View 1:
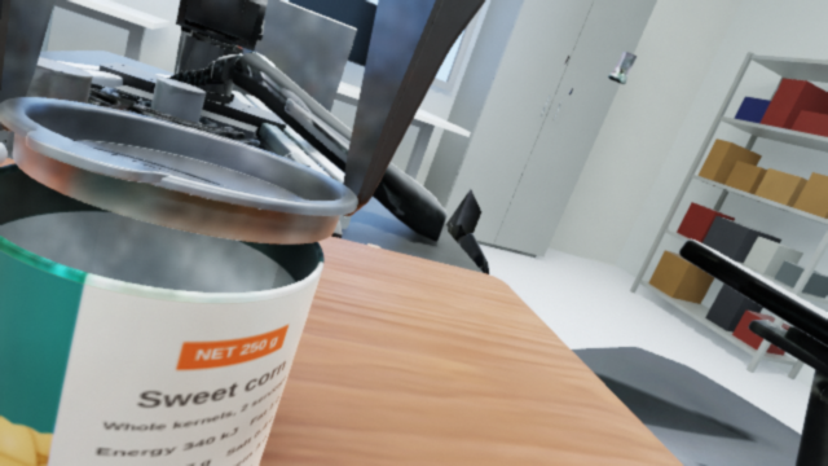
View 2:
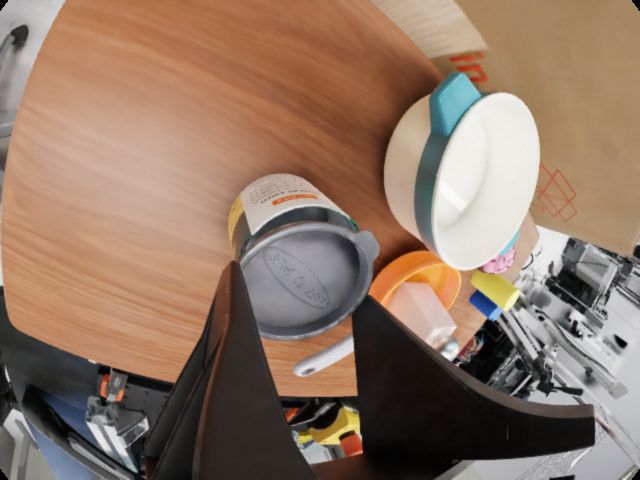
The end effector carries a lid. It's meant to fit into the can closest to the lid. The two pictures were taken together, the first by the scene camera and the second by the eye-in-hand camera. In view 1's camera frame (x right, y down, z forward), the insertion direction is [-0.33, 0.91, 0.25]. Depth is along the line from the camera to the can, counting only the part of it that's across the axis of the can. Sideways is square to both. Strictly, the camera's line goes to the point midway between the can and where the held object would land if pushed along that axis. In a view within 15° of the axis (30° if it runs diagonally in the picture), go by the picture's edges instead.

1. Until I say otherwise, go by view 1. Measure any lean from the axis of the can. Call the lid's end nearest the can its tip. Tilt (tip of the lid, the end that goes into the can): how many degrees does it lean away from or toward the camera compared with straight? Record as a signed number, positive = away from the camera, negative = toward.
-4.4°
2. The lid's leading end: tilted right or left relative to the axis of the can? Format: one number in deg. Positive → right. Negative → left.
-0.5
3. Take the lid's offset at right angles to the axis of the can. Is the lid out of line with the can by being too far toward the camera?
No
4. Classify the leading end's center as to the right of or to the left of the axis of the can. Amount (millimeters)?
Right, 3 mm
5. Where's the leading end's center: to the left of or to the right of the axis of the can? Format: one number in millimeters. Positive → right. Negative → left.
3
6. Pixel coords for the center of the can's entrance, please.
[170, 216]
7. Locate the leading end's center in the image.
[192, 190]
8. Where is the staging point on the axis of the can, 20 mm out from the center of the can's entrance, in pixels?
[193, 120]
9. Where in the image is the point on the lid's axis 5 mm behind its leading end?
[198, 166]
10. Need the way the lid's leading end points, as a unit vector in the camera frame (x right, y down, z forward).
[-0.32, 0.93, 0.18]
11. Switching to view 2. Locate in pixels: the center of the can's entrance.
[304, 269]
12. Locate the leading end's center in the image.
[299, 280]
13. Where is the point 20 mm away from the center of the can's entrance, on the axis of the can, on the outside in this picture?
[319, 295]
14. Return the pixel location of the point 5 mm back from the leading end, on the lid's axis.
[302, 287]
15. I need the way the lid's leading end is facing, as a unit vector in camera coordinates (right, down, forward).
[-0.31, -0.51, 0.80]
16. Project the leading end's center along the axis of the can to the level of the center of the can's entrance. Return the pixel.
[296, 273]
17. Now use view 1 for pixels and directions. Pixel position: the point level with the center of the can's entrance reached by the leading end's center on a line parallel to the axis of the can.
[186, 214]
